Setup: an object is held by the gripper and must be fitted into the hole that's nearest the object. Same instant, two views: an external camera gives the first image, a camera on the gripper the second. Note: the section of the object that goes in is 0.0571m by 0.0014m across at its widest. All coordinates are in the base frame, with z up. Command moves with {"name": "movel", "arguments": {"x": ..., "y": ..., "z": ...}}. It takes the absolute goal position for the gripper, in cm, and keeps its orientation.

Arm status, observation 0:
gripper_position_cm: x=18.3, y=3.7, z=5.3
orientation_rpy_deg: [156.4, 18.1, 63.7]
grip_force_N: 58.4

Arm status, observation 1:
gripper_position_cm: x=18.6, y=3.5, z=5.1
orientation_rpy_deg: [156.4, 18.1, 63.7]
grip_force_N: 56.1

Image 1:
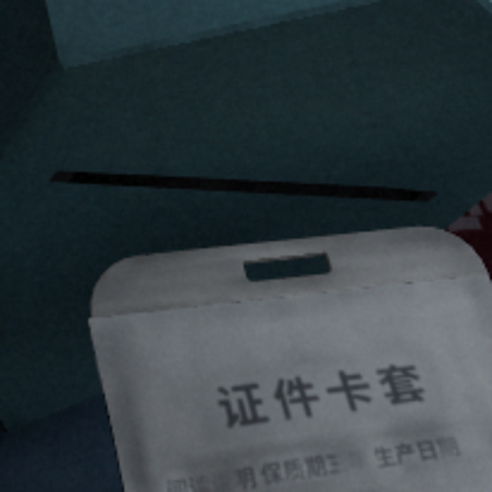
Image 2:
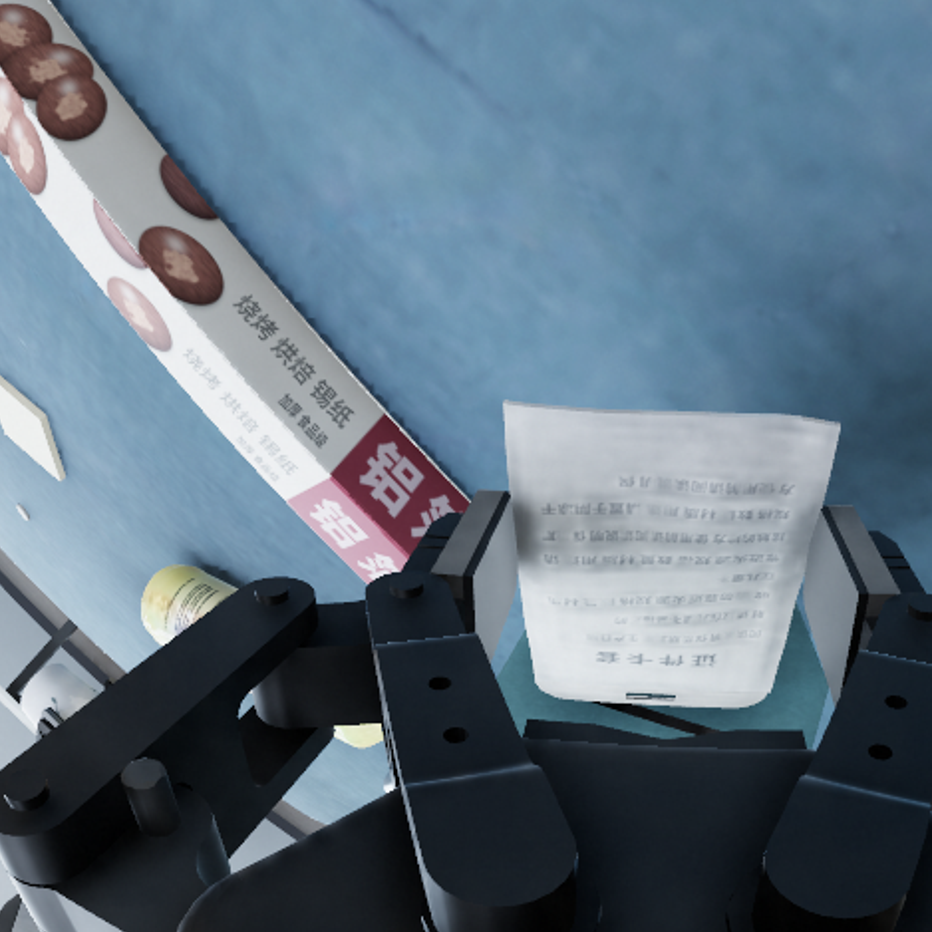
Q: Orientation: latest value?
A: [156.4, 18.1, 63.7]

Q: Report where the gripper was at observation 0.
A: x=18.3, y=3.7, z=5.3
